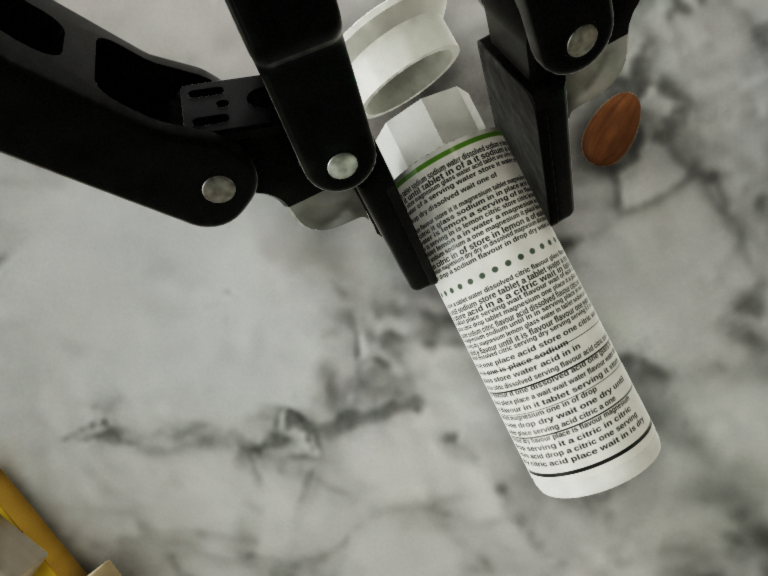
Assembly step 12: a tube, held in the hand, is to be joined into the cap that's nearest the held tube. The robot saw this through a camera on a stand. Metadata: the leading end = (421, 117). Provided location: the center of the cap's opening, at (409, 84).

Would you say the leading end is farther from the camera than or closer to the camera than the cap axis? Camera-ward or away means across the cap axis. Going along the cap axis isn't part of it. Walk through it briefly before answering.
Leading end at (421, 117), cap at (409, 84)
Gap along the axis ≈ 10.0 mm
Pushed straight in, it lands at (398, 79)
Its miss has a component of 9.9 px closer to the camera
Scale that way ≈ 1.13 px/mm
Offset = 9.9 / 1.13 = 8.8 mm
So: closer

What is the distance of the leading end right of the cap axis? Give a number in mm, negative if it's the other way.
-1.6

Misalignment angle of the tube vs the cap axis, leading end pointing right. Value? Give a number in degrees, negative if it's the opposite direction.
4

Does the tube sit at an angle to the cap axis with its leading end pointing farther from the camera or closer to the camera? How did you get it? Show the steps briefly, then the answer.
Leading end at (421, 117)
50 mm back along its center line: (520, 311)
If it were straight, that would be at (533, 301)
The difference has a component of 4.3 px closer to the camera
At about 0.86 px/mm, that's 4.3 / 0.86 = 5.0 mm
Its tail end leans asin(5.0 / 50) = 6° that way, so its leading end points farther from the camera
So: farther
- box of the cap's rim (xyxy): [366, 49, 453, 114]
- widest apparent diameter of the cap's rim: 105 px
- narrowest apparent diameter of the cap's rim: 27 px
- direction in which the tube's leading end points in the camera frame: [-0.44, -0.90, 0.05]
